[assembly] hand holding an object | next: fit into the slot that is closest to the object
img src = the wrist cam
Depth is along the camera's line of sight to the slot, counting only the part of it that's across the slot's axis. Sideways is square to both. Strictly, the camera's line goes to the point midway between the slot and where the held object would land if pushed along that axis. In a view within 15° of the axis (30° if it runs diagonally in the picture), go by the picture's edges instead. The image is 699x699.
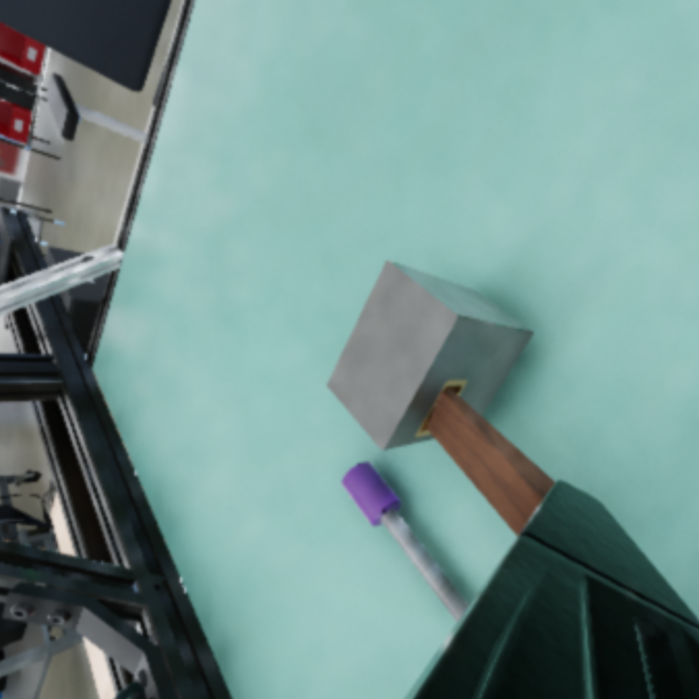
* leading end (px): (437, 408)
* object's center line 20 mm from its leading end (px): (487, 459)
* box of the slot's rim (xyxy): [419, 385, 463, 431]
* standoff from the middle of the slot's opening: 1.8 mm
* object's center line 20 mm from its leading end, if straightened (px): (489, 458)
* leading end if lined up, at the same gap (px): (445, 412)
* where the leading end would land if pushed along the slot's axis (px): (433, 404)
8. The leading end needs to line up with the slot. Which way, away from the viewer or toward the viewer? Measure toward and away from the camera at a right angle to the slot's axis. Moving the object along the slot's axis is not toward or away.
away
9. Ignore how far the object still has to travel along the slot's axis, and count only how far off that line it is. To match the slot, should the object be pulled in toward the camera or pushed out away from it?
Pushed out
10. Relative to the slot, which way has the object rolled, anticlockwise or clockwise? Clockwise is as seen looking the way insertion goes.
anticlockwise
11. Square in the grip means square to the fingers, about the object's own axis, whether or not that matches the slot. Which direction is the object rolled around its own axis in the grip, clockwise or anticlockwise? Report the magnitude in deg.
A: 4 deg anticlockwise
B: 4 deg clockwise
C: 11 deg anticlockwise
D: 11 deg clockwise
C
